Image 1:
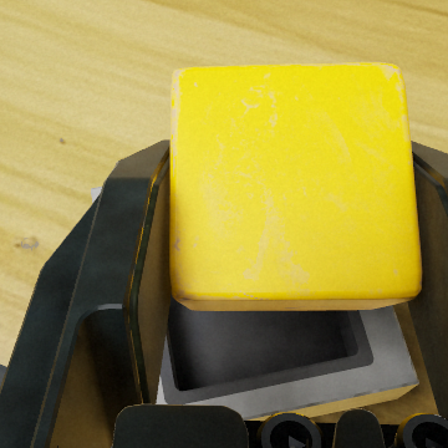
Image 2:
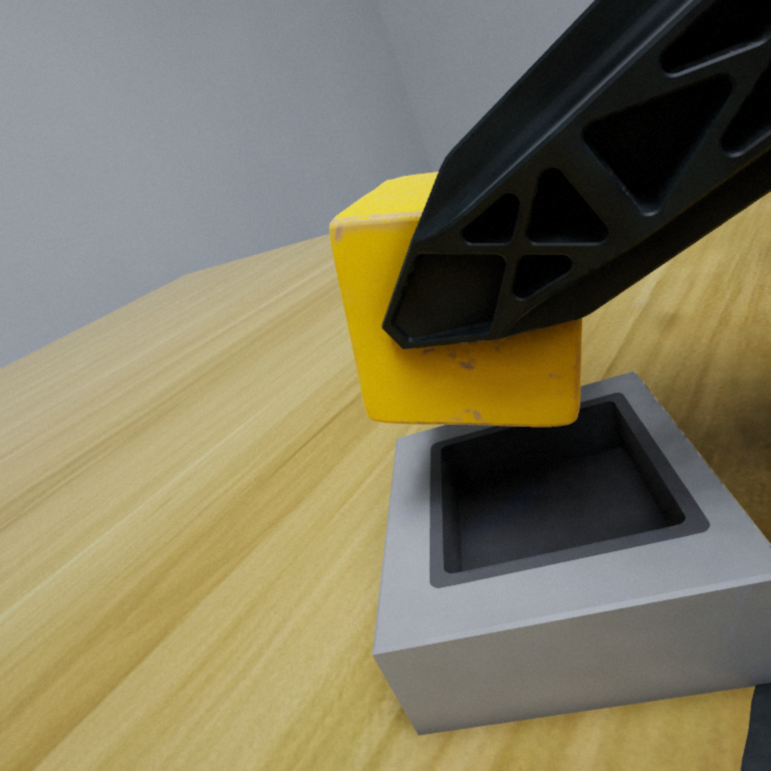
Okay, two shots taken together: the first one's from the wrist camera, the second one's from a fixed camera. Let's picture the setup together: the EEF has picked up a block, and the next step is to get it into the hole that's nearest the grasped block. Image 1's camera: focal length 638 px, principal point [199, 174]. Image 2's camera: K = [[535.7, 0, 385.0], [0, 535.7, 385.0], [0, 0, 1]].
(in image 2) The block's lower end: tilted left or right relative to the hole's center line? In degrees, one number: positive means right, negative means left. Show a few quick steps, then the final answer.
Lower end at [478, 376]
10 mm back along its center line: [475, 334]
If it were straight, that would be at [464, 336]
The difference has a component of 10.5 px right
At about 4.84 px/mm, that's 10.5 / 4.84 = 2.2 mm
Its rear end leans asin(2.2 / 10) = 13° that way, so its lower end points left
Final answer: -13

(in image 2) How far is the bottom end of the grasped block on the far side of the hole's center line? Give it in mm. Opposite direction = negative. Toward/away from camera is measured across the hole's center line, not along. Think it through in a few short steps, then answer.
Image 2: lower end at [478, 376], hole at [538, 476]
Image 1: lower end at [277, 219], hole at [247, 284]
Let g be the gap along the axis, d the offset away from image 2's camera, and s the offset to the right in image 2
s ≈ -5.5 mm
In image 2 it looks 23.8 mm out along the axis: 0.79 g + 0.61 d + 0.02 s = 23.8
In image 1 it looks 6.2 mm across the axis (right is positive): 0.96 d + 0.29 s = 6.2
Solving: g = 24.0 mm, d = 8.1 mm
Final answer: 8.1

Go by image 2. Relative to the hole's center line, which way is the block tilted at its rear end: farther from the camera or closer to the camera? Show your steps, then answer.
If it were straight, the block would be seen about 64° from end-on
It's seen about 61° from end-on
Its rear end leans 64 - 61 = 3° closer to the camera, so its lower end points farther from the camera
Final answer: Closer

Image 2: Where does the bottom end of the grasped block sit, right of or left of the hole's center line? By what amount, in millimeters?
Left, 5.5 mm

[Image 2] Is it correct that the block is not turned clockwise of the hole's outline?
No
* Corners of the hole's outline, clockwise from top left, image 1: [147, 221], [309, 189], [360, 354], [175, 393]
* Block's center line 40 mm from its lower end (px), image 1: [291, 175]
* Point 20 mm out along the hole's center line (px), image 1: [248, 256]
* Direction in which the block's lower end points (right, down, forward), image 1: [0.06, 0.25, 0.97]
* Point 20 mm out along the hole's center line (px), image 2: [514, 401]
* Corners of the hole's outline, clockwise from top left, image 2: [440, 447], [612, 399], [689, 522], [443, 575]
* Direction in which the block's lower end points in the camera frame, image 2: [0.15, 0.87, 0.48]
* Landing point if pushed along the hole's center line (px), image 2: [508, 462]
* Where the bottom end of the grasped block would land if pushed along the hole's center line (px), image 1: [272, 256]

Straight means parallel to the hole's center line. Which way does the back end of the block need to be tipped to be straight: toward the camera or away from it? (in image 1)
The back end needs to be tipped away from the camera.

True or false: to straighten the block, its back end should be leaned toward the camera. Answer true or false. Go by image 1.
false
